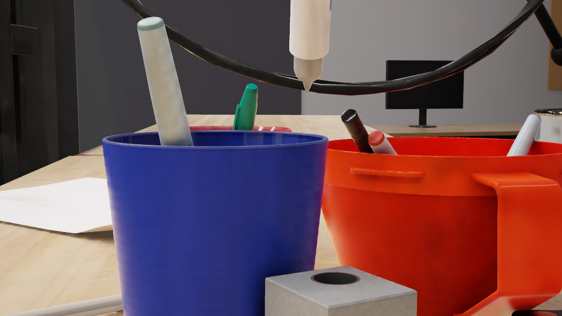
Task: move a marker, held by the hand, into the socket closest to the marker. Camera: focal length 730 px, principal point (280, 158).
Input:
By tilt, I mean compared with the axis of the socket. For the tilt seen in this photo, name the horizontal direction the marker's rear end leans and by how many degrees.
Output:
Right, 2°

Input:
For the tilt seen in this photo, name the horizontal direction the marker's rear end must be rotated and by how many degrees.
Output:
Left, 2°

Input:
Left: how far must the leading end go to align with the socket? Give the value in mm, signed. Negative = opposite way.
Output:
-9.4

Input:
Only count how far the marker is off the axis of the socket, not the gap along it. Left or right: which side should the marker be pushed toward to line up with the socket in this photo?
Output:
right

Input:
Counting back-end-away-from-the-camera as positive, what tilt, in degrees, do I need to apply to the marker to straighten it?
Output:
34 degrees

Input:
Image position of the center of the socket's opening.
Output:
(335, 278)

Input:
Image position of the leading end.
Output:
(307, 91)

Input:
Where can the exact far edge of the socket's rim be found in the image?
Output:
(334, 272)

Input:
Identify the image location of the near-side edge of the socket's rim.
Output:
(335, 284)

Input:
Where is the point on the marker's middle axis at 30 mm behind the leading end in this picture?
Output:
(310, 3)

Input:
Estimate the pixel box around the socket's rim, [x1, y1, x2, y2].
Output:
[313, 272, 357, 284]

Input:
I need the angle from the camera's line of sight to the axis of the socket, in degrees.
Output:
75 deg

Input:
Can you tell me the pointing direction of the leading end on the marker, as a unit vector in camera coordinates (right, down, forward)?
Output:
[-0.01, 0.77, 0.64]

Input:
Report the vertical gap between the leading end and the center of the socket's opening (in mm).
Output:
58.9 mm

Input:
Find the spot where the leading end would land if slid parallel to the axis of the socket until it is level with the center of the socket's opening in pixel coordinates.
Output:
(305, 278)
